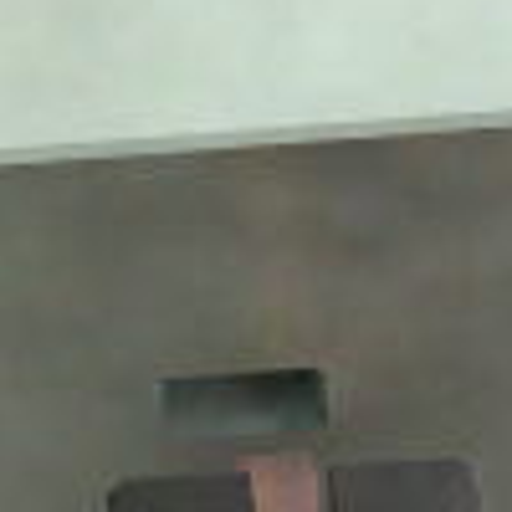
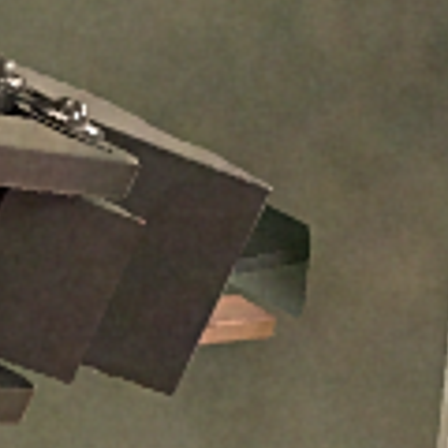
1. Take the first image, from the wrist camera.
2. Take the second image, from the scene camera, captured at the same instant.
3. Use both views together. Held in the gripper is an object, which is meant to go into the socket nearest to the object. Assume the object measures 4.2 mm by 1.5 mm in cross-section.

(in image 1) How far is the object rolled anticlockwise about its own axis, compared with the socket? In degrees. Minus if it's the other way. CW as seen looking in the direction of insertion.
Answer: -2
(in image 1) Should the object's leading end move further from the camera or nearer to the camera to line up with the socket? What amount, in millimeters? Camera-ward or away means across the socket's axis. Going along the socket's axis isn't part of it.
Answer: 3.8 mm nearer
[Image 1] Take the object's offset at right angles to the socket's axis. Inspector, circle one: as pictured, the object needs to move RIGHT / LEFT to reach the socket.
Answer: Left
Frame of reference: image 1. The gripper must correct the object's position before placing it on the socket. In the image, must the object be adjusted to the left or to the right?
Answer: To the left
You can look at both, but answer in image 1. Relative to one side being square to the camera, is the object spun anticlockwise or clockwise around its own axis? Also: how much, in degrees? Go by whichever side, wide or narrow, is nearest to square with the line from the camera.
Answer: Unclear from this view: probably between 10 degrees clockwise and 21 degrees anticlockwise. I'd look again from closer, or from another side.
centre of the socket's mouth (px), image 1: (241, 404)
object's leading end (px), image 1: (274, 461)
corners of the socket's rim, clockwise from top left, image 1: (152, 379), (324, 366), (328, 428), (159, 441)
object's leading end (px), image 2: (256, 315)
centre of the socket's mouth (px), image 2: (264, 251)
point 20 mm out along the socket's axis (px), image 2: (21, 294)
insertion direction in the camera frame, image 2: [0.78, -0.15, 0.61]
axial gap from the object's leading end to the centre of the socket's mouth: 1.4 mm
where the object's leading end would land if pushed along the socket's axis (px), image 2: (272, 312)
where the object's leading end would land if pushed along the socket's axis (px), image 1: (272, 437)
